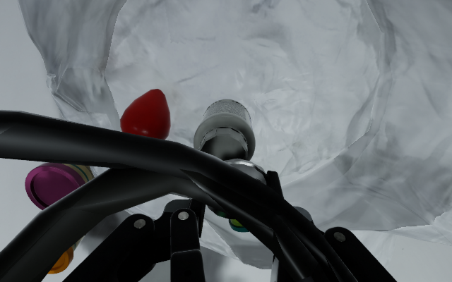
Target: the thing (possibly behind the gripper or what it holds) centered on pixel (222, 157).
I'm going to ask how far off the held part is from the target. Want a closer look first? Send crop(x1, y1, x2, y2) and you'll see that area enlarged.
crop(160, 100, 300, 240)
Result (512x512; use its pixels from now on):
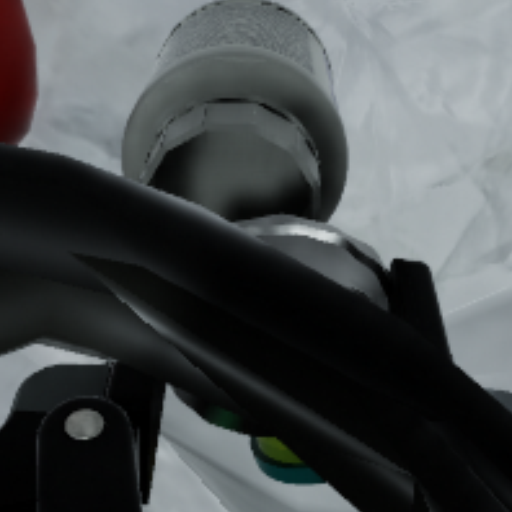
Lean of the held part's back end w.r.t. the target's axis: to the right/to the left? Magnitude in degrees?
1° left
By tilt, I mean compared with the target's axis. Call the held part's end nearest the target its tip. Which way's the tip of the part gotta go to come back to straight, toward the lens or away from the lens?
Away
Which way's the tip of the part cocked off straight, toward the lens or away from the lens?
Toward
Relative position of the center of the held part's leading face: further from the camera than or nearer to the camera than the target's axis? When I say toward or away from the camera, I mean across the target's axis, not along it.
Further
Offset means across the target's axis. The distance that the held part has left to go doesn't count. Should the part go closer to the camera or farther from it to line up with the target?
Closer
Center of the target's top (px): (228, 208)
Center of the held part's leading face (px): (280, 301)
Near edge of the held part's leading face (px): (286, 214)
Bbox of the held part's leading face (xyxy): [166, 214, 394, 374]
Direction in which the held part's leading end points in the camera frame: [0.06, -0.60, 0.80]
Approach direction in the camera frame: [0.04, -0.36, 0.93]
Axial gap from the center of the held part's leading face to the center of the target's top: 11 mm
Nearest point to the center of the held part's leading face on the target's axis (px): (225, 235)
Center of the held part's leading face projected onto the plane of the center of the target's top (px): (279, 271)
